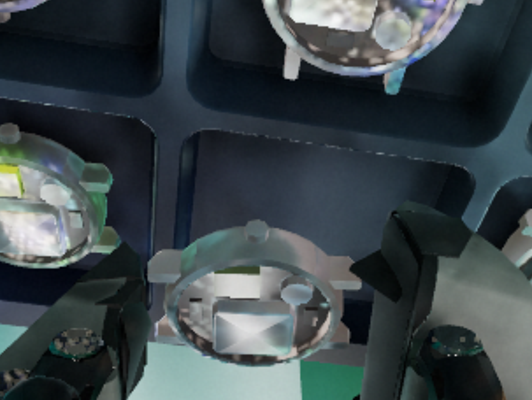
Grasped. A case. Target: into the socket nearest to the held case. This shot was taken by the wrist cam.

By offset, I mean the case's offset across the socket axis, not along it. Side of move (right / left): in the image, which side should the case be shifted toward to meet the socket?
Right
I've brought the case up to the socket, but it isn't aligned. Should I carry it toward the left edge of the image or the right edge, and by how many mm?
The right edge, 12 mm
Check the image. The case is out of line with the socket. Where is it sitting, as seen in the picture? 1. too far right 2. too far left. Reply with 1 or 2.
2
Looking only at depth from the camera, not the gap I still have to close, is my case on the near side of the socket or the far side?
It's on the near side.
